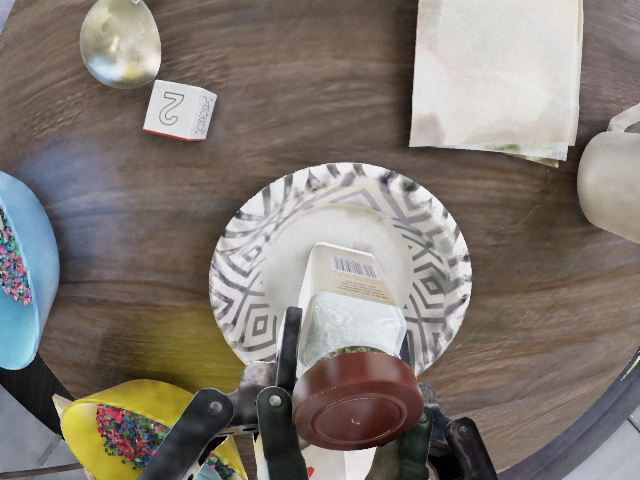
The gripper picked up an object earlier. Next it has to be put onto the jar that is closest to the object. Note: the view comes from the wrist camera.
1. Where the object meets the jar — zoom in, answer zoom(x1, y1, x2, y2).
zoom(250, 290, 430, 470)
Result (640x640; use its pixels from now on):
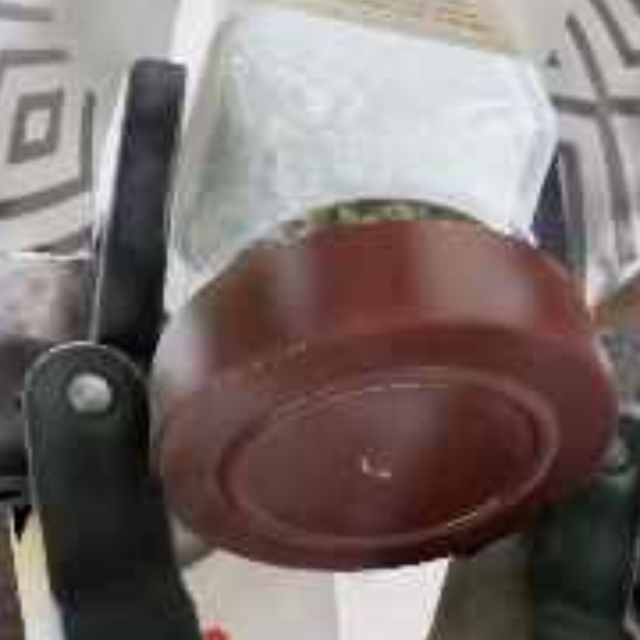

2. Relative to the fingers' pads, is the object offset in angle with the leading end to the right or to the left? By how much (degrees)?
left, 2 degrees

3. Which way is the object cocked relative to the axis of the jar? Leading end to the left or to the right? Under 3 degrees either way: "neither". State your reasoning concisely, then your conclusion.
Leading end at [374, 369]
10 mm back along its center line: [387, 449]
If it were straight, that would be at [385, 439]
The difference has a component of 0.3 px to the right
At about 10.73 px/mm, that's 0.3 / 10.73 = 0.0 mm
Its tail end leans asin(0.0 / 10) = 0° that way
Answer: neither

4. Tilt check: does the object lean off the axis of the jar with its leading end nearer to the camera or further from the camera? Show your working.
If it were straight, the object would be seen about 44° from end-on
It's seen about 53° from end-on
Its tail end leans 53 - 44 = 9° further from the camera, so its leading end points nearer to the camera
Answer: nearer

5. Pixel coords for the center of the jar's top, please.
[369, 329]

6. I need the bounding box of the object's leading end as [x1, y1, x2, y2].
[152, 217, 589, 482]

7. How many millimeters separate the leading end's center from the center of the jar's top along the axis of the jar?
6.1 mm

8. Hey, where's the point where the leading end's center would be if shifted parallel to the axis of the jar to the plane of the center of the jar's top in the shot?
[368, 329]

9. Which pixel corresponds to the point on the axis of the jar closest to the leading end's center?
[375, 368]

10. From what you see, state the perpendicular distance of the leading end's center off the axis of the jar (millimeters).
0.1 mm
